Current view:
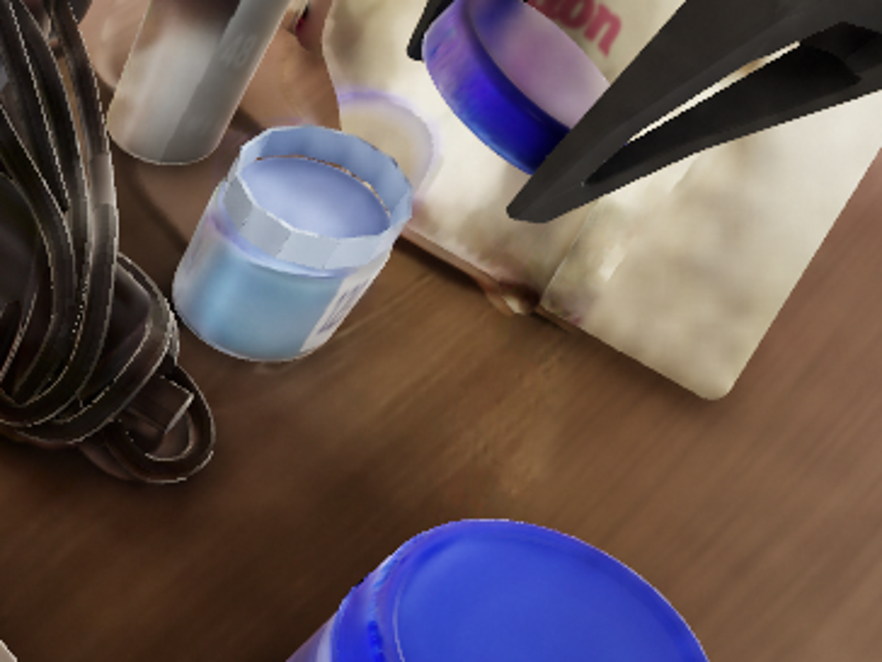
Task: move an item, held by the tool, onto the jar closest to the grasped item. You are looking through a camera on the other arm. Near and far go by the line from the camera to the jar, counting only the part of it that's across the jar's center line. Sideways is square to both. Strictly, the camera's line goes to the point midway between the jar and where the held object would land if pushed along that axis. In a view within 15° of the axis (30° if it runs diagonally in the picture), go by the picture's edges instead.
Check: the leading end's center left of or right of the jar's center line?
Right

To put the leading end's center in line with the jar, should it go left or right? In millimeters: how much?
Left, 30.1 mm

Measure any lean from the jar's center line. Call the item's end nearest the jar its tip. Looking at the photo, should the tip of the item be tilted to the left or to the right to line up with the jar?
To the right.

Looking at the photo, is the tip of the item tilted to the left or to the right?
To the left.
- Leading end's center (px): (501, 108)
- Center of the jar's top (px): (324, 181)
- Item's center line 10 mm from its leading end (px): (537, 76)
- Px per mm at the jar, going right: 3.4
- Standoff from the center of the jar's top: 34.8 mm
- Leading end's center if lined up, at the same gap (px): (390, 72)
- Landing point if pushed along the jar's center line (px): (424, 215)
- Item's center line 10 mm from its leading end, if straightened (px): (526, 73)
